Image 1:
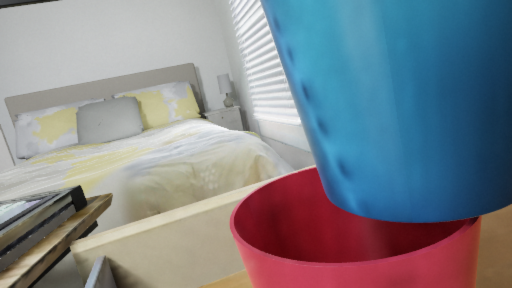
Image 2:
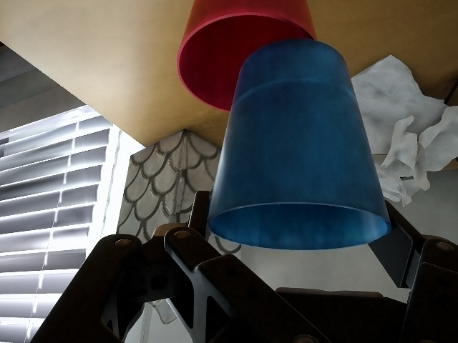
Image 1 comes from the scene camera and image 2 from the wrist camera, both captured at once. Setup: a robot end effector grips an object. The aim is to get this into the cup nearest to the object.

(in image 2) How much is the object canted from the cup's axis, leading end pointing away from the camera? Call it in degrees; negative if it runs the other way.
-1
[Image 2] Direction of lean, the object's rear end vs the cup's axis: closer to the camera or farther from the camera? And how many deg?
1 deg farther
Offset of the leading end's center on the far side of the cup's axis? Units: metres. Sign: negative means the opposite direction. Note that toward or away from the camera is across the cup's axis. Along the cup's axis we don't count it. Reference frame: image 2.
0.0032
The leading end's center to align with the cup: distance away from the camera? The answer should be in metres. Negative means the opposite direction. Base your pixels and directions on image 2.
-0.0032
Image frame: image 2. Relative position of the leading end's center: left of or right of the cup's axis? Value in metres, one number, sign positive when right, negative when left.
0.0229
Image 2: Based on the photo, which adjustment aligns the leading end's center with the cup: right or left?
left
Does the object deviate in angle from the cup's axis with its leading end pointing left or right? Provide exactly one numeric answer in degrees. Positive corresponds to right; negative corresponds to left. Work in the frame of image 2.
1
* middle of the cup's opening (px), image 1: (341, 196)
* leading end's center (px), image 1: (414, 179)
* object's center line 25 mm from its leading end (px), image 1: (403, 103)
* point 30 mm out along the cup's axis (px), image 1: (327, 108)
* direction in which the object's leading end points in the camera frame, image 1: [0.23, 0.95, 0.20]
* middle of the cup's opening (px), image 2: (248, 72)
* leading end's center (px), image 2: (291, 78)
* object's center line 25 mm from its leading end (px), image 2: (292, 117)
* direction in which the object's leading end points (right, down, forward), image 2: [0.06, -0.91, 0.41]
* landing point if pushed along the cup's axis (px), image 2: (291, 75)
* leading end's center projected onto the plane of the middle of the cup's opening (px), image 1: (414, 186)
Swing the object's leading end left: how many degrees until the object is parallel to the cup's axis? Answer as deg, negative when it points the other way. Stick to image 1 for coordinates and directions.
1
